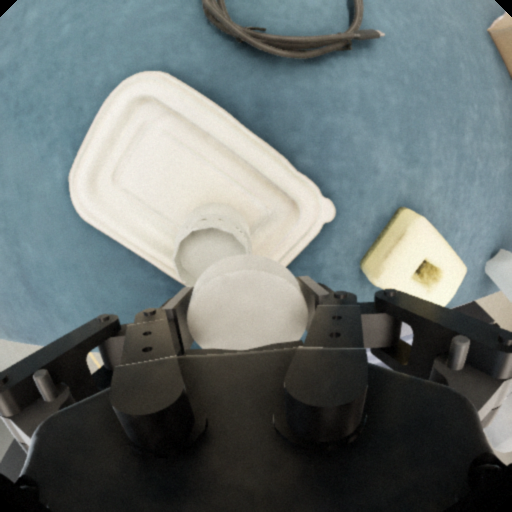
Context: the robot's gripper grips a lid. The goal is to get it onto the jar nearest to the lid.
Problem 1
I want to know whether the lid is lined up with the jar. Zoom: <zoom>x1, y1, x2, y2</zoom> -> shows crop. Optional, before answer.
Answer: <zoom>70, 160, 340, 430</zoom>
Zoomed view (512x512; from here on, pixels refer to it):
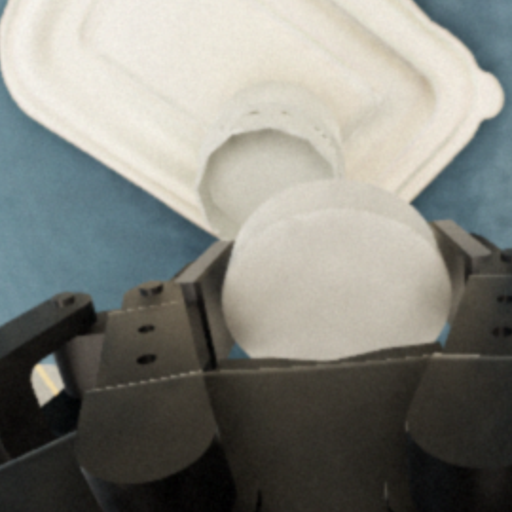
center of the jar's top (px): (267, 195)
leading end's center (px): (335, 272)
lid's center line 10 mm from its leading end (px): (336, 297)
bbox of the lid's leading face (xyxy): [232, 177, 437, 345]
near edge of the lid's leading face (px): (343, 178)
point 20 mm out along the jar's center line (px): (261, 230)
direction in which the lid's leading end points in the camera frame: [-0.06, -0.42, 0.90]
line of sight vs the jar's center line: 29°
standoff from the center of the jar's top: 32.9 mm
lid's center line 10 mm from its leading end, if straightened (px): (337, 298)
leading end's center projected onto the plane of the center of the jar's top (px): (330, 208)
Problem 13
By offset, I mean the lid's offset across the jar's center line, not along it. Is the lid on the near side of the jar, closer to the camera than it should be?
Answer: No
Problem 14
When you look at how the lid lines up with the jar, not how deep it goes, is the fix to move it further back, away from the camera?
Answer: No
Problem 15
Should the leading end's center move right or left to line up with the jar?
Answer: left
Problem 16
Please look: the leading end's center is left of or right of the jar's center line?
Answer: right
